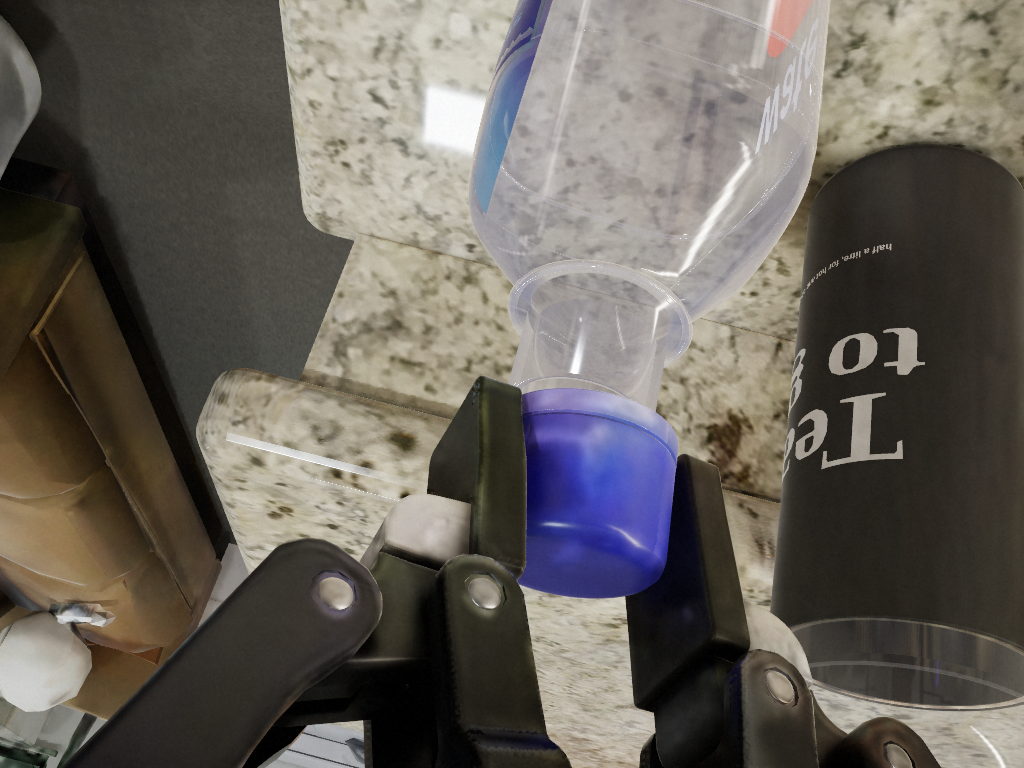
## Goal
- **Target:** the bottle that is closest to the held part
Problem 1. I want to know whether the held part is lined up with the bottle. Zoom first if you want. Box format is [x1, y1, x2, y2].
[400, 300, 690, 590]
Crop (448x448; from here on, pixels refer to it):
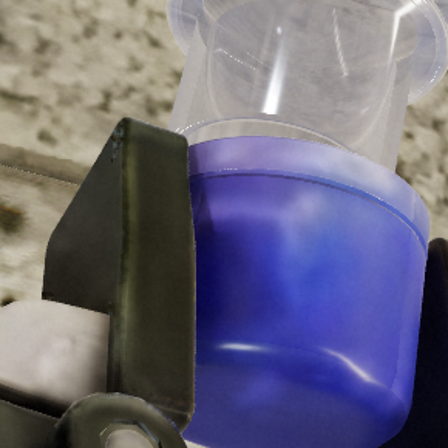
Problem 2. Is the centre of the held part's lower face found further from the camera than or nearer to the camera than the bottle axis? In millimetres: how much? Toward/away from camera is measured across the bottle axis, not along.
0 mm
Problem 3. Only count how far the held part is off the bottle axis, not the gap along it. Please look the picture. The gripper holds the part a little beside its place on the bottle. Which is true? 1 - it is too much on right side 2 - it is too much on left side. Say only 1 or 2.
1
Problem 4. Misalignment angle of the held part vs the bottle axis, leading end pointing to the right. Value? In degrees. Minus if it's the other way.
-3.8
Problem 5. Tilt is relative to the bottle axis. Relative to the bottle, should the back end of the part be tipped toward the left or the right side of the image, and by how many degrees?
Toward the left side, 3.8 degrees
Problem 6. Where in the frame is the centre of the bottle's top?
(275, 176)
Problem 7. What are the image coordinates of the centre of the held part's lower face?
(285, 209)
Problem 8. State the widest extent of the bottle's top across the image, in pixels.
234 px
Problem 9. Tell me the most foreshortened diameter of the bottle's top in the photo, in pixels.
115 px
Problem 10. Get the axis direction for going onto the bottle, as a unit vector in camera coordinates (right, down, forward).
[0.22, -0.83, 0.51]
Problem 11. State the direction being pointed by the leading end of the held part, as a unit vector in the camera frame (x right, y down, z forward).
[0.16, -0.85, 0.51]
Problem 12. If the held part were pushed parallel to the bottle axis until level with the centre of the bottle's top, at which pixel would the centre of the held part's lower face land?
(292, 178)
